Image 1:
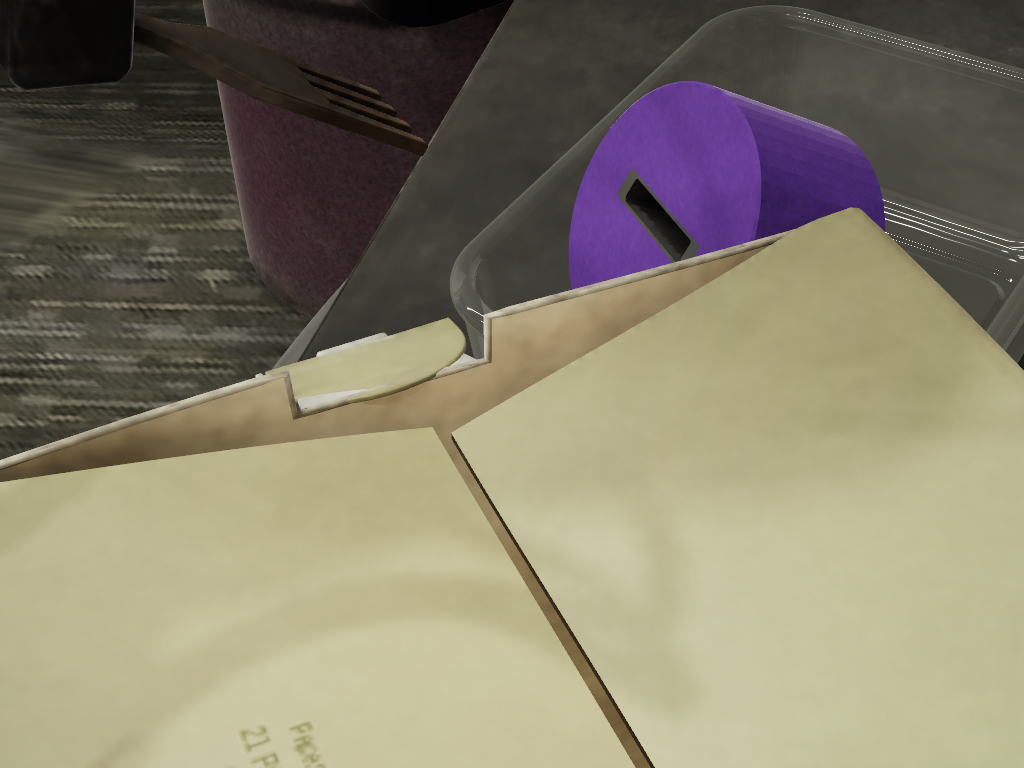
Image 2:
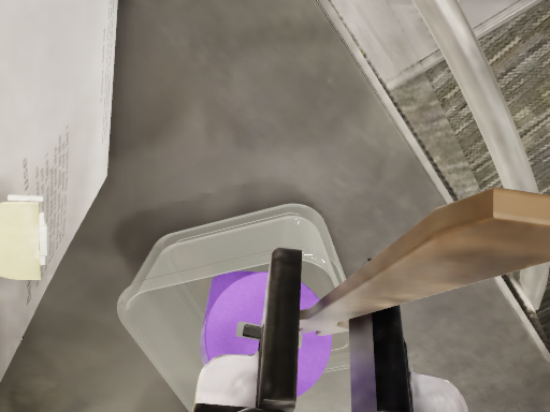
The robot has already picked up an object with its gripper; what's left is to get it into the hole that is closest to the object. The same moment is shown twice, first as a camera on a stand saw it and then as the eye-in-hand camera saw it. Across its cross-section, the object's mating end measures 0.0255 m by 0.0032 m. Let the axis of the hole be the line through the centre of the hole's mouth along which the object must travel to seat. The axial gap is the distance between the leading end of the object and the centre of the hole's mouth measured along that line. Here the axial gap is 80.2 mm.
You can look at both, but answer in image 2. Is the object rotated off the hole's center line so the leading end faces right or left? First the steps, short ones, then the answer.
Leading end at (292, 327)
50 mm back along its center line: (314, 318)
If it were straight, that would be at (328, 306)
The difference has a component of 14.2 px left
At about 3.26 px/mm, that's 14.2 / 3.26 = 4.4 mm
Its rear end leans asin(4.4 / 50) = 5° that way, so its leading end points right
=> Right
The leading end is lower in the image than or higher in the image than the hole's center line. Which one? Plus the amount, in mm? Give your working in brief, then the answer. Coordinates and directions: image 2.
Leading end at (292, 327), hole at (269, 334)
Gap along the axis ≈ 80.2 mm
Pushed straight in, it lands at (258, 347)
Its miss has a component of 12.7 px down in the image
Scale that way ≈ 1.94 px/mm
Offset = 12.7 / 1.94 = 6.5 mm
=> 6.5 mm lower
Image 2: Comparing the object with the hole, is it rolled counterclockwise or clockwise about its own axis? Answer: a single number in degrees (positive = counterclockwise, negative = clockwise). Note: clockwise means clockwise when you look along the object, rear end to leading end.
3
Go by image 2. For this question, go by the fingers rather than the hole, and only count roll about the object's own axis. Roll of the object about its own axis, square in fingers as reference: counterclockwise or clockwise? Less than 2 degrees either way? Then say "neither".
neither
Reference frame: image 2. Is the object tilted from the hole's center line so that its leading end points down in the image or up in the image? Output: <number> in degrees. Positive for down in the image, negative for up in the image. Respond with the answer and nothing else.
-4
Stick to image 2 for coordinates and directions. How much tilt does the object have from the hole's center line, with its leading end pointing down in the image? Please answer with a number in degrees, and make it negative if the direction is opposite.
-4
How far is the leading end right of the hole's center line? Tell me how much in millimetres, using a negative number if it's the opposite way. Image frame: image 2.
-5.8
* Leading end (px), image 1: (399, 123)
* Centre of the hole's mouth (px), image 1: (656, 219)
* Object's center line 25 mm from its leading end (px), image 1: (303, 88)
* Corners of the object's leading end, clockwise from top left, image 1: (378, 89), (429, 145), (422, 157), (371, 102)
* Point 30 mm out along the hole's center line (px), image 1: (560, 192)
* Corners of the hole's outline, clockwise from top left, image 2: (244, 323), (296, 333), (294, 346), (242, 335)
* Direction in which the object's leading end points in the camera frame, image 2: [-0.10, 0.28, 0.96]
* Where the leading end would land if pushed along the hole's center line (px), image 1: (680, 204)
